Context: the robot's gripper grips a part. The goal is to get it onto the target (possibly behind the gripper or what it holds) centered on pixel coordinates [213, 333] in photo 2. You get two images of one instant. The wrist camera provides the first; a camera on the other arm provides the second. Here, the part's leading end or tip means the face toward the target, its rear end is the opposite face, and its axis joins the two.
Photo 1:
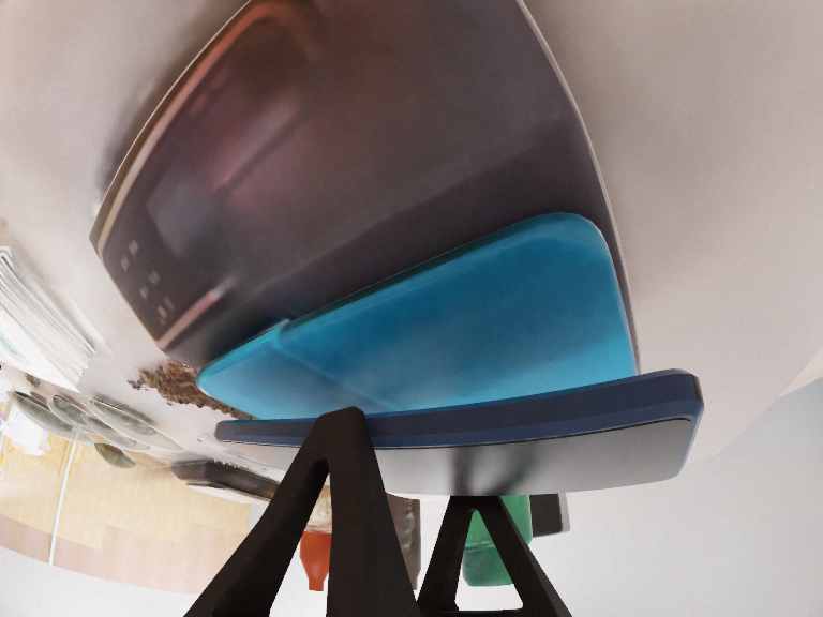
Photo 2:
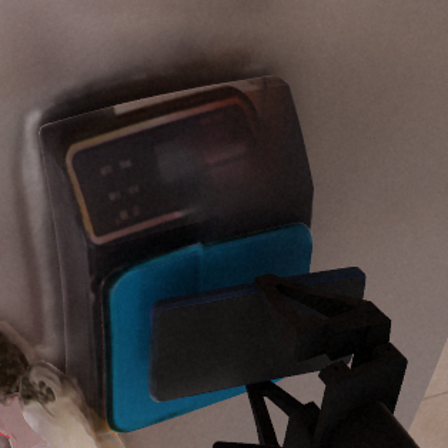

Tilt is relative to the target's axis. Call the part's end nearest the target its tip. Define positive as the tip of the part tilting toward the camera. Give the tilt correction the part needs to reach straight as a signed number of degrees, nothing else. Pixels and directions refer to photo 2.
7.3
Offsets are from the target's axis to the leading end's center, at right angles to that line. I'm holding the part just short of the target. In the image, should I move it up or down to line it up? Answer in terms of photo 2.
down
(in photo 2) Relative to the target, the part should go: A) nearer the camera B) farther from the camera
B
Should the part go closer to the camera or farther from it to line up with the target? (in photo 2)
Farther
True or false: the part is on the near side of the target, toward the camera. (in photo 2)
True
